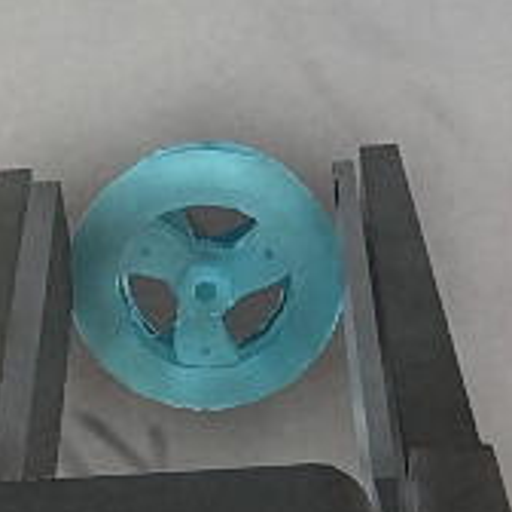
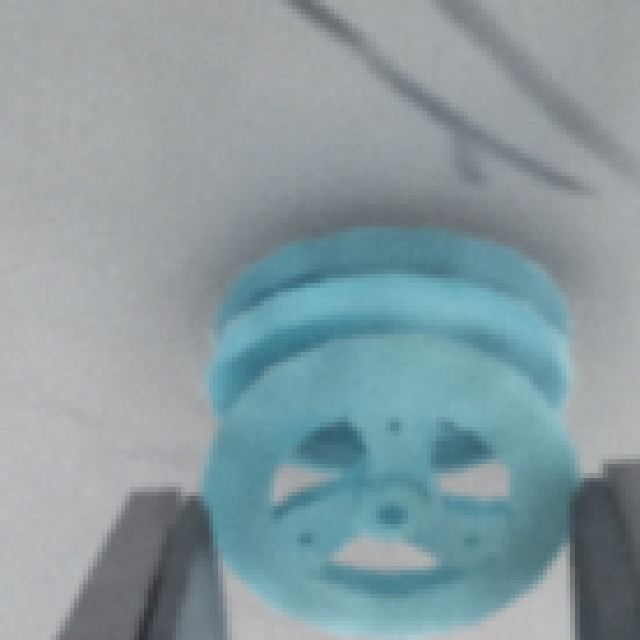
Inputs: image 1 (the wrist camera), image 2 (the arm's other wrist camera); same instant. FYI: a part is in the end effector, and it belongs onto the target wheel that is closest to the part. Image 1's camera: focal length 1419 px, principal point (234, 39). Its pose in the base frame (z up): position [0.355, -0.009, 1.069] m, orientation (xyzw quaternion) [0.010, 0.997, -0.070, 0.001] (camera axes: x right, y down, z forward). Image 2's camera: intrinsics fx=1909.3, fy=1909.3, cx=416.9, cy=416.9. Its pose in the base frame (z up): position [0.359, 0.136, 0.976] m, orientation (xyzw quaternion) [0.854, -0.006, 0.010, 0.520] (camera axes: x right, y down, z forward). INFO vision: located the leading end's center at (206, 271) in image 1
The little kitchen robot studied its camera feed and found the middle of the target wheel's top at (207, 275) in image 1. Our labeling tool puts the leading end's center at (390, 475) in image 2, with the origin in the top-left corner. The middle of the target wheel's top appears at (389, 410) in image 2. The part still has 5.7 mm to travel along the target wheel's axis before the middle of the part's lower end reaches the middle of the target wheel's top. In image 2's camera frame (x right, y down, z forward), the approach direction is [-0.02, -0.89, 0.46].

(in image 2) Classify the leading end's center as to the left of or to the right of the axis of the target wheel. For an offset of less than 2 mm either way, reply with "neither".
neither
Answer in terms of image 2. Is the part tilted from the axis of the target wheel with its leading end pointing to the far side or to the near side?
Far side
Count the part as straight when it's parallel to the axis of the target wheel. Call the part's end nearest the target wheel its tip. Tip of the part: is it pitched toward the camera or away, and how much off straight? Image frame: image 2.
Away, 25°
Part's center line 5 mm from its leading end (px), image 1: (205, 292)
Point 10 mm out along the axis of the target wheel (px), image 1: (205, 277)
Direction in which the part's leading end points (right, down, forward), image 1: [0.00, -0.29, 0.96]
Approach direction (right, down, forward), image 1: [0.00, 0.14, 0.99]
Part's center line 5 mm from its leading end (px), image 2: (391, 515)
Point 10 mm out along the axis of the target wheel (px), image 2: (391, 520)
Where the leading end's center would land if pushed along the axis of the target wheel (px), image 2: (389, 413)
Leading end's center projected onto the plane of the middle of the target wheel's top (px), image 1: (207, 270)
